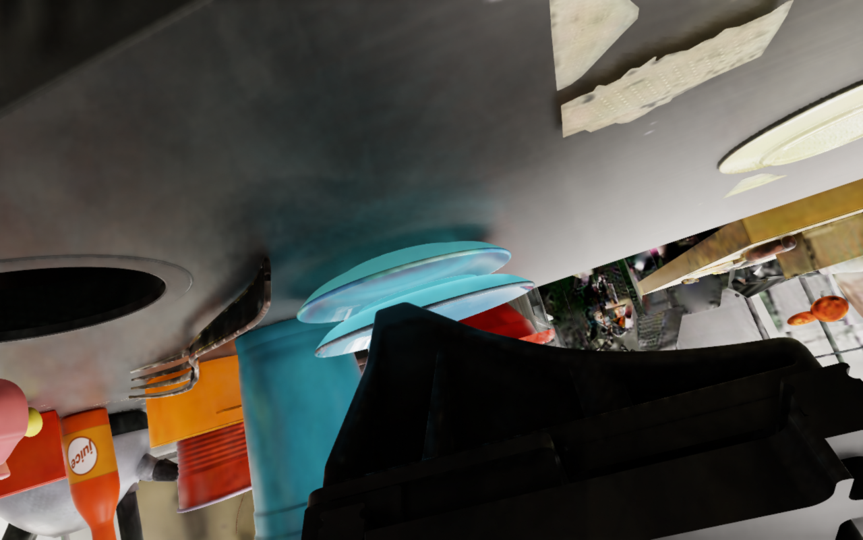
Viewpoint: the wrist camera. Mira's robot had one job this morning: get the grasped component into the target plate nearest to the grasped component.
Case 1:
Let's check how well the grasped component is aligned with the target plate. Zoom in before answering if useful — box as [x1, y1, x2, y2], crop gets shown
[140, 50, 600, 510]
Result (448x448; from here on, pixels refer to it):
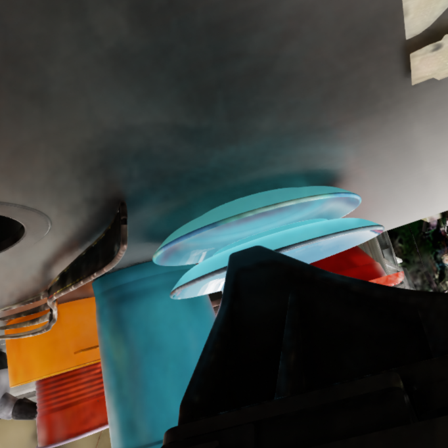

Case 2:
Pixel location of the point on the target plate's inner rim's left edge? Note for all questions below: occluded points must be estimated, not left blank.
(160, 263)

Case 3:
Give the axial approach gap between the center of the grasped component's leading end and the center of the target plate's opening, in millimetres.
4.5 mm

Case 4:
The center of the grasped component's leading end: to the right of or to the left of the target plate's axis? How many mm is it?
right, 4.3 mm

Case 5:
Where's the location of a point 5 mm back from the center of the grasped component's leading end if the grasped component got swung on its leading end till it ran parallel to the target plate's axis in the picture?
(274, 249)

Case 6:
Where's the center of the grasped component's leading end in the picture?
(270, 238)

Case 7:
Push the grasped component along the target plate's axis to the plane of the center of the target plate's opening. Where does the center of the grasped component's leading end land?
(268, 229)

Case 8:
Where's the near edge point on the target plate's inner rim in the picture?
(252, 214)

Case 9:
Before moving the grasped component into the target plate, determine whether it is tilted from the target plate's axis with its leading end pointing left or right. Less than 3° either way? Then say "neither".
neither

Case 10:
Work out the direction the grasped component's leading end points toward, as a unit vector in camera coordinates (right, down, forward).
[-0.30, -0.94, 0.18]

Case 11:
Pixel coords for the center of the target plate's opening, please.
(259, 233)

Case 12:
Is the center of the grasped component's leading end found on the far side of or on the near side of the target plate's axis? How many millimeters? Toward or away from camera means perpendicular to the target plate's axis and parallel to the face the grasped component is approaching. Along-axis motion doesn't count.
Can't tell exactly from this view: somewhere between 9.0 mm to the near side and 3.0 mm to the far side. I'd look again from closer, or from another side.
